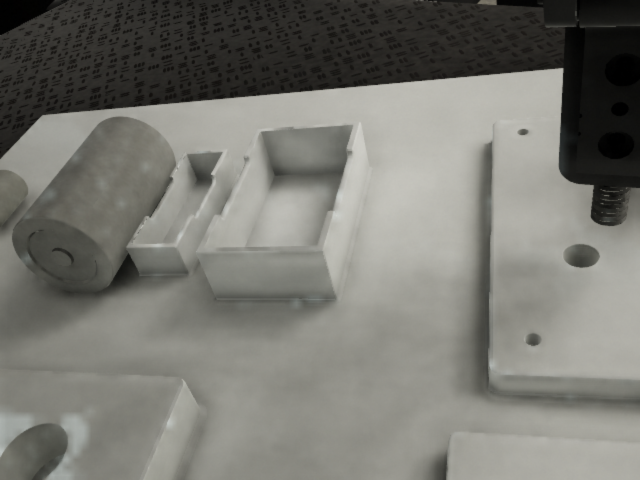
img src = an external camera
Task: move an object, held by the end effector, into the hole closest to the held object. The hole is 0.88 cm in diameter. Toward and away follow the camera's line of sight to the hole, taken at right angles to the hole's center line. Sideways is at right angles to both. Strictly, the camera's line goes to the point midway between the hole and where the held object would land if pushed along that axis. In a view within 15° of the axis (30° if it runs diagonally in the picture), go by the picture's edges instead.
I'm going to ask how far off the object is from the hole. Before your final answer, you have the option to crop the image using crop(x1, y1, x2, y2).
crop(490, 140, 640, 290)
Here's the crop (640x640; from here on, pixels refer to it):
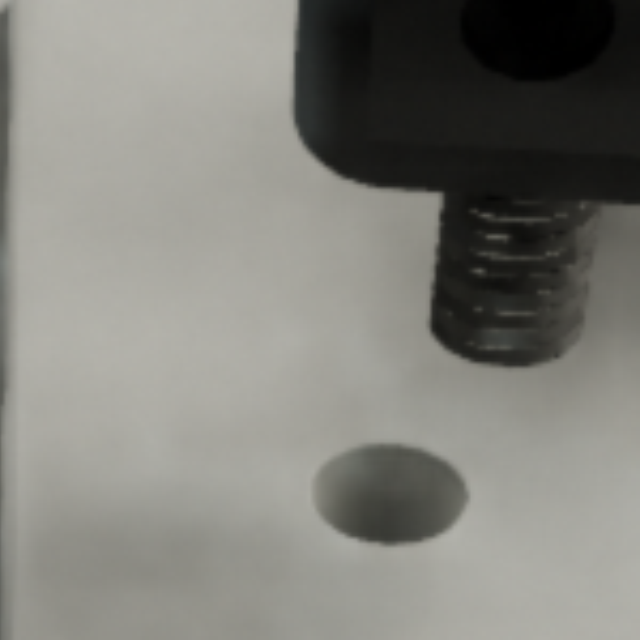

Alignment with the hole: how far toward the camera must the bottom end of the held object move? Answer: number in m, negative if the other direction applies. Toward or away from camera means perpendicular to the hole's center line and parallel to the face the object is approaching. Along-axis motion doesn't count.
-0.001
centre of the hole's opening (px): (387, 492)
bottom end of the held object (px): (505, 329)
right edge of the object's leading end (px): (583, 334)
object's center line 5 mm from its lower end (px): (513, 260)
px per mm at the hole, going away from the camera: 11.0
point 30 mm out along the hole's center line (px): (415, 97)
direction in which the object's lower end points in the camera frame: [0.18, 0.76, 0.63]
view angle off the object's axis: 51.6 deg
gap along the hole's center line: 0.014 m
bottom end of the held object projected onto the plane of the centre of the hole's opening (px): (487, 506)
